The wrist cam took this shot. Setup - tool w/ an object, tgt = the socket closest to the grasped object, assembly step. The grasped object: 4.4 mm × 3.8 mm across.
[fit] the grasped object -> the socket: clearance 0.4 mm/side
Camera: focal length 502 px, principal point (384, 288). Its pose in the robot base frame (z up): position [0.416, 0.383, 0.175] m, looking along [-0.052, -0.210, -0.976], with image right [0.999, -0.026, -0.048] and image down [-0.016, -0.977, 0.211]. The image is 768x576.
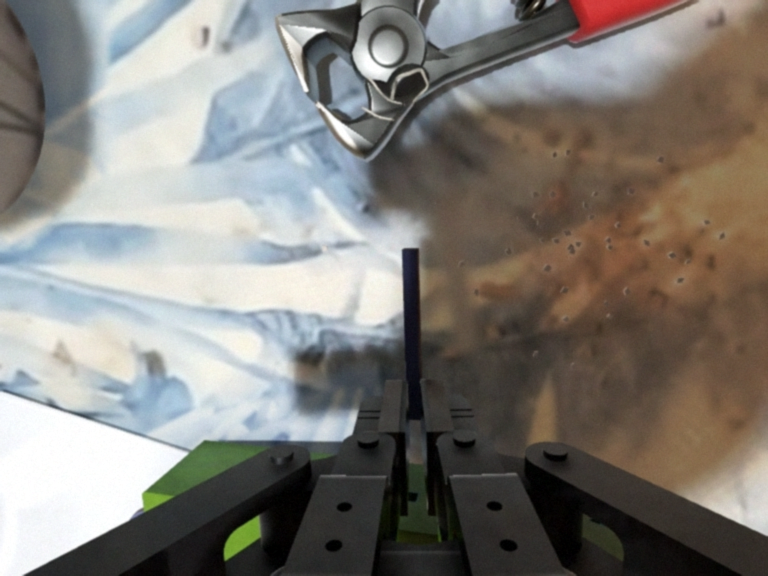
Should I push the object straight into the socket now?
No. Shift the object 2.1 mm to the left and 2.6 mm nearer to the camera. Then slide it straight in.

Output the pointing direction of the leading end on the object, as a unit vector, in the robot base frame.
[0.01, -1.00, 0.01]

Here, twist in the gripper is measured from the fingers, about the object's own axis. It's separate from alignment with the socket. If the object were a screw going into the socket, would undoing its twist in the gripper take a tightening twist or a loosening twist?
It would take a loosening twist of 11 degrees.

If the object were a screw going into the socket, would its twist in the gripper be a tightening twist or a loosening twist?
It would be a tightening twist of 11 degrees.

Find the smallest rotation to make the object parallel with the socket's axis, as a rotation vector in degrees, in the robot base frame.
[1, 0, -1]

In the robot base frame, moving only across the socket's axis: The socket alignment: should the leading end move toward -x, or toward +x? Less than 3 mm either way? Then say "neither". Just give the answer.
neither

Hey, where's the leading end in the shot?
(414, 417)

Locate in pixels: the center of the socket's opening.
(409, 496)

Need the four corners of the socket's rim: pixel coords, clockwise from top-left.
(402, 491), (418, 493), (415, 502), (399, 499)

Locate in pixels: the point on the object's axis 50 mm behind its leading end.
(410, 255)

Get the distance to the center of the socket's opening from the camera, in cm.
17.0 cm

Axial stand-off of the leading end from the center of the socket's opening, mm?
25.3 mm

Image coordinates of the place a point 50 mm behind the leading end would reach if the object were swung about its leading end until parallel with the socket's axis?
(412, 256)

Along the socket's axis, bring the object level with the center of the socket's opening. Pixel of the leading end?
(415, 491)
